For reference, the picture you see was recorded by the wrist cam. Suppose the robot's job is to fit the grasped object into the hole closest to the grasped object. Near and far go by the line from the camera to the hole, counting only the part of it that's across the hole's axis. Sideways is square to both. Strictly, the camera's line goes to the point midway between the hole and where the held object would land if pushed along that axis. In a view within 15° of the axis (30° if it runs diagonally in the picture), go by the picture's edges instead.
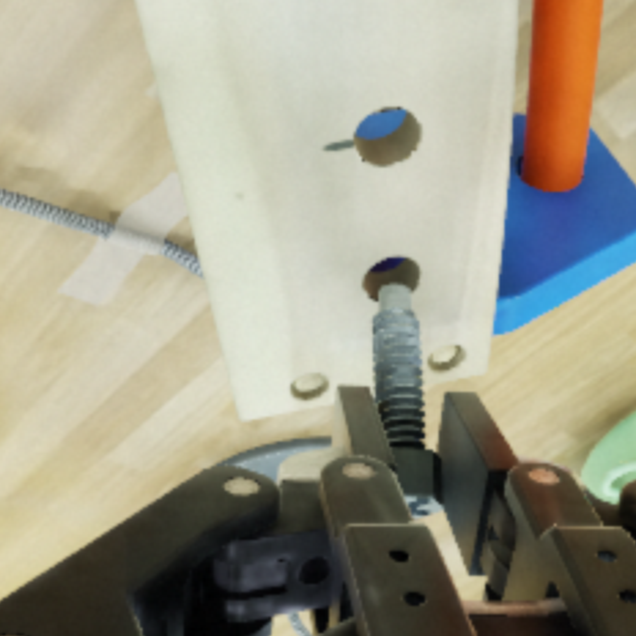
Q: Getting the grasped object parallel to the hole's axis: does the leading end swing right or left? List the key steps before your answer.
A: Leading end at (394, 290)
30 mm back along its center line: (399, 411)
If it were straight, that would be at (430, 390)
The difference has a component of 36.7 px left
At about 4.7 px/mm, that's 36.7 / 4.7 = 7.8 mm
Its tail end leans asin(7.8 / 30) = 15° that way, so its leading end points right
Answer: left

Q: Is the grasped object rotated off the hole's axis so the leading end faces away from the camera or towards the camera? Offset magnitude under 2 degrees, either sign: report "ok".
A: towards

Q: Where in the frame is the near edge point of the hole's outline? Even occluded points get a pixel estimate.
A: (384, 259)

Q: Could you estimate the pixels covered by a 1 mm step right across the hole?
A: 4.3

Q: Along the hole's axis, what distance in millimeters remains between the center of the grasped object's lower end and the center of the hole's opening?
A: 3.6 mm

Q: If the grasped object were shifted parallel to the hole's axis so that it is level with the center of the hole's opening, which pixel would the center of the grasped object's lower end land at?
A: (390, 280)

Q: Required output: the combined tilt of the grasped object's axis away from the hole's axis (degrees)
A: 19
